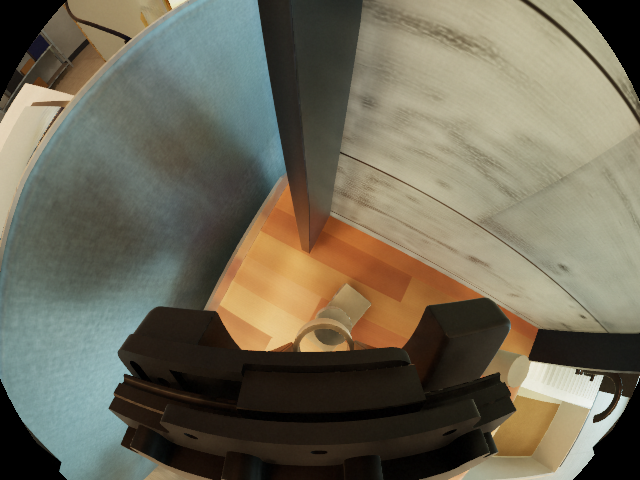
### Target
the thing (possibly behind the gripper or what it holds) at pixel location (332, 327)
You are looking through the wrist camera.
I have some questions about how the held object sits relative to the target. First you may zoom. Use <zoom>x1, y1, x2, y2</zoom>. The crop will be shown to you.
<zoom>240, 280, 370, 410</zoom>
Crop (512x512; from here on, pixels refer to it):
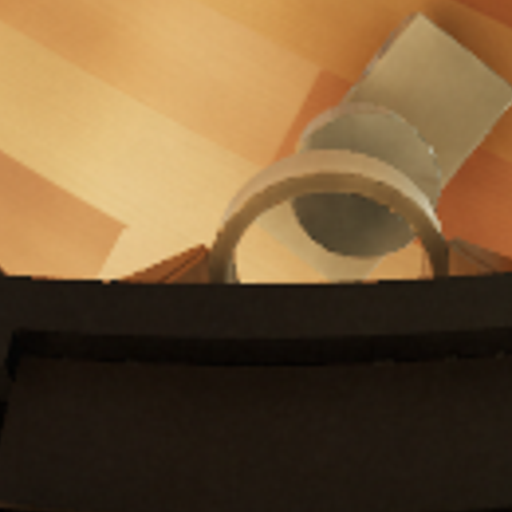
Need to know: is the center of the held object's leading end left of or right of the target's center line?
left
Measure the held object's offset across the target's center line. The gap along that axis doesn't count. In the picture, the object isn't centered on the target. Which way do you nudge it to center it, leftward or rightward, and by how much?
Rightward, 6.9 mm
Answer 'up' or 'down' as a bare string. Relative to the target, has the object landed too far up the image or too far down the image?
down
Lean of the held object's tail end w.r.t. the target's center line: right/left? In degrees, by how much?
0°
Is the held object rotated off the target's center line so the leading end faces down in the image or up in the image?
up
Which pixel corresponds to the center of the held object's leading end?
(328, 256)
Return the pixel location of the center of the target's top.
(364, 186)
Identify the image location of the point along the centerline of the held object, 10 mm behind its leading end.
(329, 276)
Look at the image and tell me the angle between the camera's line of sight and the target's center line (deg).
9
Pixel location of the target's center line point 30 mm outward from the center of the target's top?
(374, 214)
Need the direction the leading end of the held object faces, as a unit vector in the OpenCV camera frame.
[0.01, 0.09, 1.00]
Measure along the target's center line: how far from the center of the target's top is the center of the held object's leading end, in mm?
Can't tell exactly when looking along the axis: about 0 to 19 mm. A side view would settle it.
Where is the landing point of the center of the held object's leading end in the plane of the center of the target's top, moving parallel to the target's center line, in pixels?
(328, 242)
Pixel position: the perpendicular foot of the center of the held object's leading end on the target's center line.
(368, 196)
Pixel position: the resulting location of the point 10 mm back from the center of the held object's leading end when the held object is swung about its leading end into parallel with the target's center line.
(329, 270)
